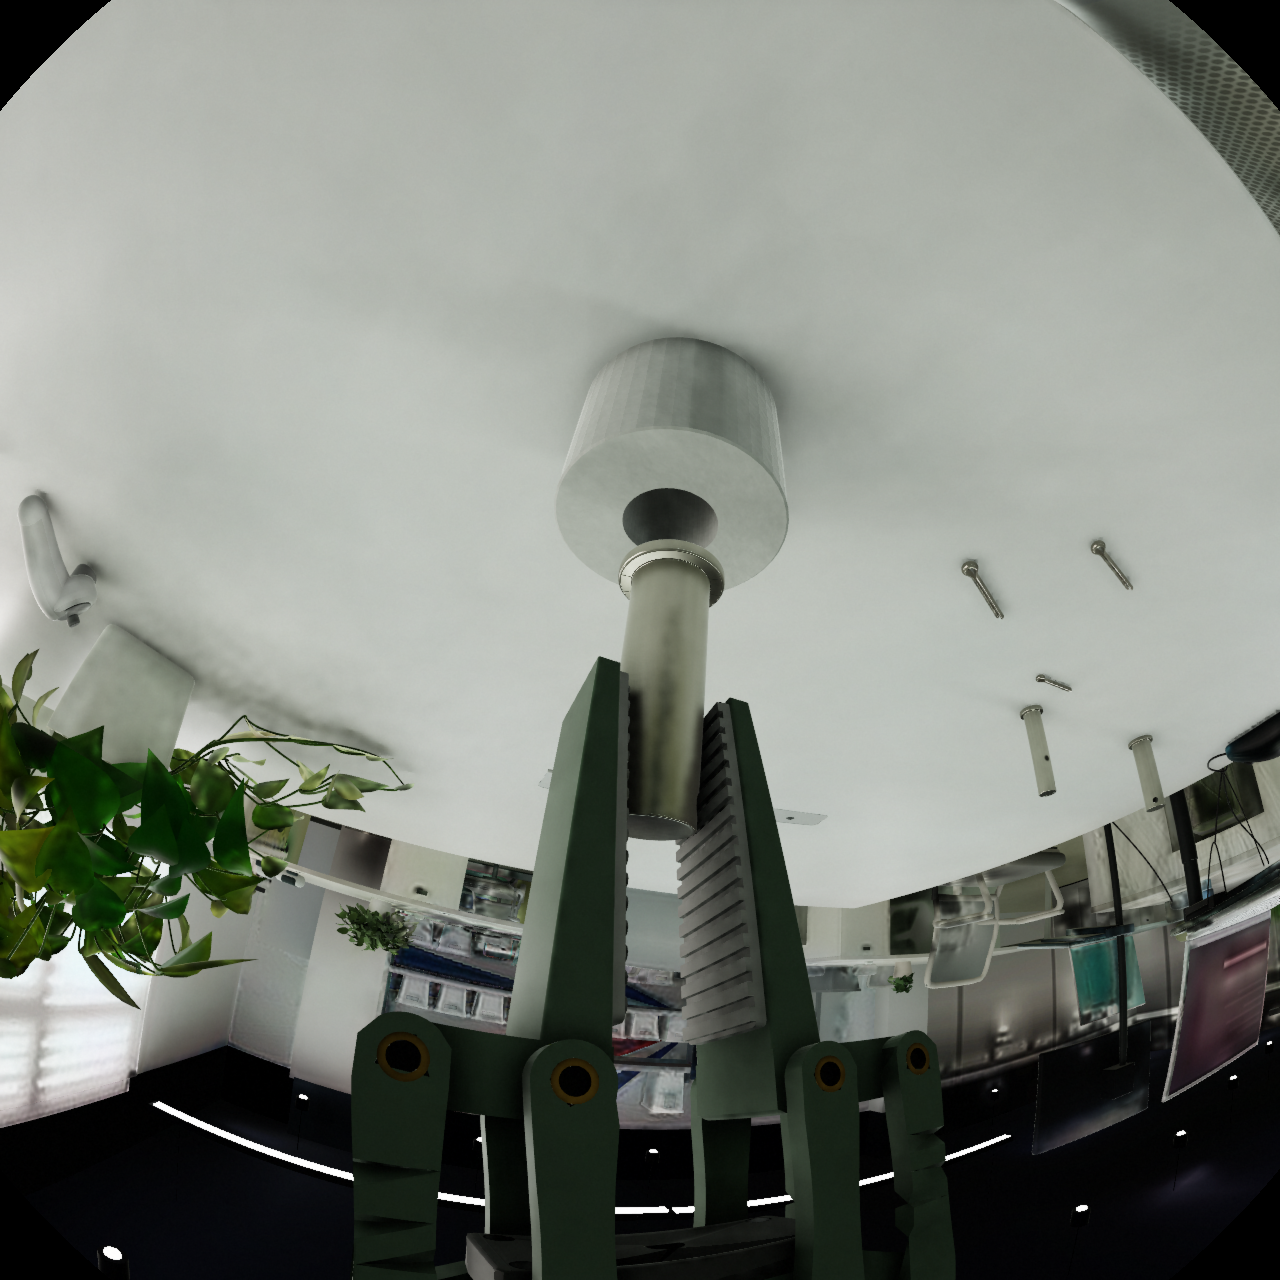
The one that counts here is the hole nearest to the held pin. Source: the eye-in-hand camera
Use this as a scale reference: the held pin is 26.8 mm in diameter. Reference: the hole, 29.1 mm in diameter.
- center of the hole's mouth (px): (670, 524)
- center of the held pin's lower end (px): (671, 574)
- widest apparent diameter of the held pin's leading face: 105 px
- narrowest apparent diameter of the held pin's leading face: 68 px
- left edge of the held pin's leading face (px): (619, 569)
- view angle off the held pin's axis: 49°
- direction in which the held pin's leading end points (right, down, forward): [0.10, -0.82, 0.56]

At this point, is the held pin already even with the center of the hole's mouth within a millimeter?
no
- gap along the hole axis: 29.7 mm
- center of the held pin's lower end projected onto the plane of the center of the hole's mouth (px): (679, 497)
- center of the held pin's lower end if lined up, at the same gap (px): (662, 601)

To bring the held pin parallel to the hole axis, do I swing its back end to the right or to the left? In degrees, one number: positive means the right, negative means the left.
0

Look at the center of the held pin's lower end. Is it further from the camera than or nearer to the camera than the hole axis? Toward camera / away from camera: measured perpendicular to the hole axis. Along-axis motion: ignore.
nearer

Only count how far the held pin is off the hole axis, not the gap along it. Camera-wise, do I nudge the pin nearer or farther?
farther

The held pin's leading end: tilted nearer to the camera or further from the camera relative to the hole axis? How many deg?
0°

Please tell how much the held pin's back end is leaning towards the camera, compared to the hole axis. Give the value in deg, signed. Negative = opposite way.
0
